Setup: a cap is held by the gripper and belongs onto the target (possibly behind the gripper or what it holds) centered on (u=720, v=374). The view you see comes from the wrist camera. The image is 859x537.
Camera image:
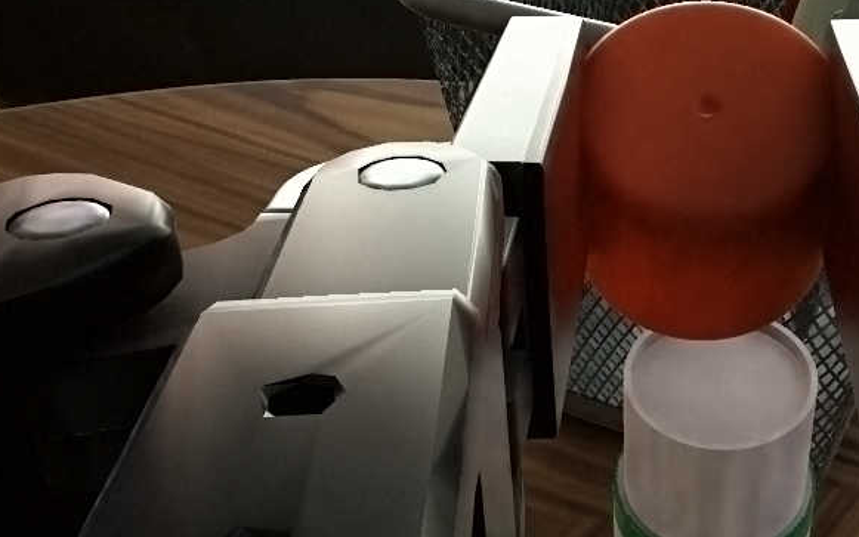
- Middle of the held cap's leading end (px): (701, 227)
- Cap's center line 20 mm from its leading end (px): (706, 115)
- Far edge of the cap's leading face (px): (707, 123)
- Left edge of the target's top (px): (622, 369)
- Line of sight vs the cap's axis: 30.3°
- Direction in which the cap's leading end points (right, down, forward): [-0.01, 0.50, 0.87]
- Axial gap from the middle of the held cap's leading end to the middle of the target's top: 25.8 mm
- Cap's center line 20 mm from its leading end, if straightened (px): (708, 63)
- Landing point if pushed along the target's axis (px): (694, 396)
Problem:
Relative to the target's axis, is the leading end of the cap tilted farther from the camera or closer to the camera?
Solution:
Farther
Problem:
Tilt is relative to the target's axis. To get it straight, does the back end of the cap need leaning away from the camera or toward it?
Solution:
Away from the camera
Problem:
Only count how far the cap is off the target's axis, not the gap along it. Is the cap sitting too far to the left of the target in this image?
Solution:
Yes
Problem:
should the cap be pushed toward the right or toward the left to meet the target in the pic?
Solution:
toward the right
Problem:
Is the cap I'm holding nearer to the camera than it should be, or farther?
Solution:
It's nearer than it should be.
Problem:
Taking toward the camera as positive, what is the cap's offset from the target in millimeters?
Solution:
3.8 mm
